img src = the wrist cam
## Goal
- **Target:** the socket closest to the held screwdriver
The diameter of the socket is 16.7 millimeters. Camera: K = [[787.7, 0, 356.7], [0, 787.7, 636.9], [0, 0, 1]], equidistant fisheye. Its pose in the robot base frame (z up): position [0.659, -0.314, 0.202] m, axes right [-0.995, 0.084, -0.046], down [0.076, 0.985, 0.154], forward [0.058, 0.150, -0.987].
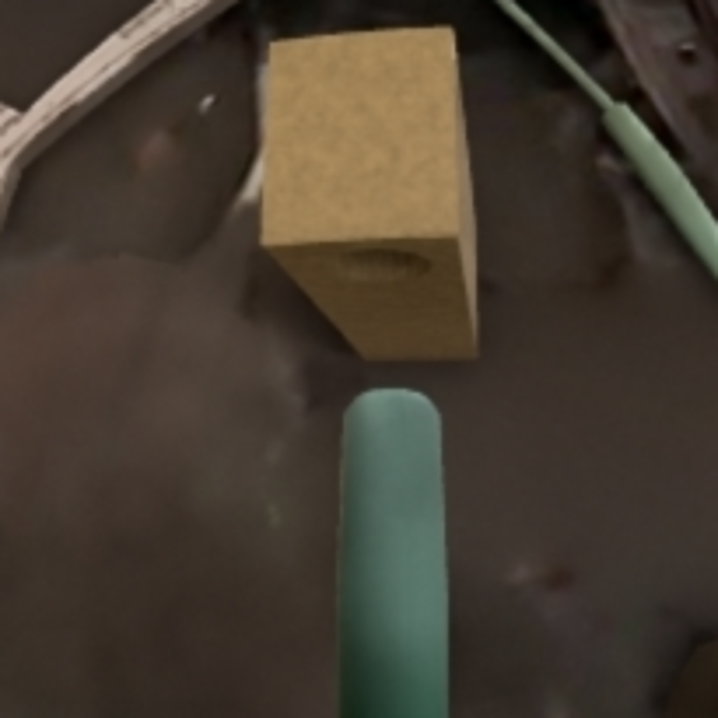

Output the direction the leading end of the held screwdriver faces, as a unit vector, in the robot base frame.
[-0.08, -0.99, -0.14]
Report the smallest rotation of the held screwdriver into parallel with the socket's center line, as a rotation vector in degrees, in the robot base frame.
[-8, 1, 0]
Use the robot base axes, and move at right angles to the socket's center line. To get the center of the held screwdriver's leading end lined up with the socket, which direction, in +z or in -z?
-z
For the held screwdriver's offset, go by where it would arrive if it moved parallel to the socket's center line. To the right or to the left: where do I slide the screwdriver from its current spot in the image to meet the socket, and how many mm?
To the left, 2 mm
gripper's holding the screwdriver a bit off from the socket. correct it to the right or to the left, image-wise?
to the left
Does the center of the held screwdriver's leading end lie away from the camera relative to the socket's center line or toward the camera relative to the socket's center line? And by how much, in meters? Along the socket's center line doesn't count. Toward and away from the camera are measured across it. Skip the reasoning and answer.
Toward, 0.006 m
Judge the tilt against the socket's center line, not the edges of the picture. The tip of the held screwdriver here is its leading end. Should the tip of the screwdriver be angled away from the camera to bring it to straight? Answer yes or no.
no
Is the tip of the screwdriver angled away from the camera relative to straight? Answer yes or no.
yes
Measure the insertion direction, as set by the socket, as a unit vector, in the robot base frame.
[-0.09, -1.00, 0.00]
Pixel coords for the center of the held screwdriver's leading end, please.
(391, 393)
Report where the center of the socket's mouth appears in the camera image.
(379, 266)
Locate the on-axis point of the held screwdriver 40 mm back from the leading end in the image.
(390, 666)
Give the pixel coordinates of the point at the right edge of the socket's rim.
(432, 266)
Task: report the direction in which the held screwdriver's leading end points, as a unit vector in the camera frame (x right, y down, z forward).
[0.01, -1.00, -0.02]
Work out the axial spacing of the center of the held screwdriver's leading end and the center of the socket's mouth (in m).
0.022 m
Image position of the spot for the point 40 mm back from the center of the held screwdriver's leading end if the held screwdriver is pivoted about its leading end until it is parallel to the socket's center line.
(388, 661)
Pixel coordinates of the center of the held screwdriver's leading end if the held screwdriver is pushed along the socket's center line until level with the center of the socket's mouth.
(391, 253)
